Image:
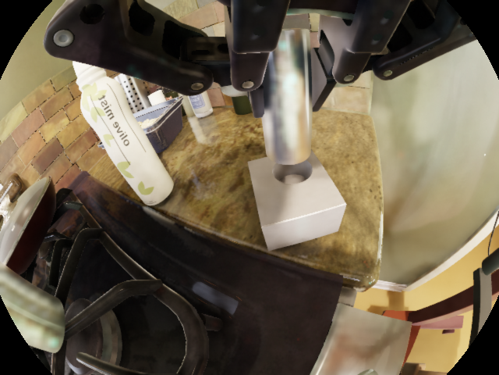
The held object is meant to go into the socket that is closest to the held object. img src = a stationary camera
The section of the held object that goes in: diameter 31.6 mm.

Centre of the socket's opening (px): [292, 169]
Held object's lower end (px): [288, 151]
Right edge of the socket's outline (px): [312, 167]
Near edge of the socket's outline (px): [293, 183]
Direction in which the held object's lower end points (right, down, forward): [0.16, 0.70, 0.70]
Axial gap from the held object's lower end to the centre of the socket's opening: 32 mm
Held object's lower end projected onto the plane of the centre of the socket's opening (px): [291, 183]

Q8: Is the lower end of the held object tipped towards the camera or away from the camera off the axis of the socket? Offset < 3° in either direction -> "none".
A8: none

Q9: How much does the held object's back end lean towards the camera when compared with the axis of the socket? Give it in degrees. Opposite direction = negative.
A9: -1

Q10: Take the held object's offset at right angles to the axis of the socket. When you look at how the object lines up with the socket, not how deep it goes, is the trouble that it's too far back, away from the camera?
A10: No

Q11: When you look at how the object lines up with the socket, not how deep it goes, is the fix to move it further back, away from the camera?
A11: Yes

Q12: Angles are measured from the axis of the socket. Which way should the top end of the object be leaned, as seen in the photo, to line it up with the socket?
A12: Left
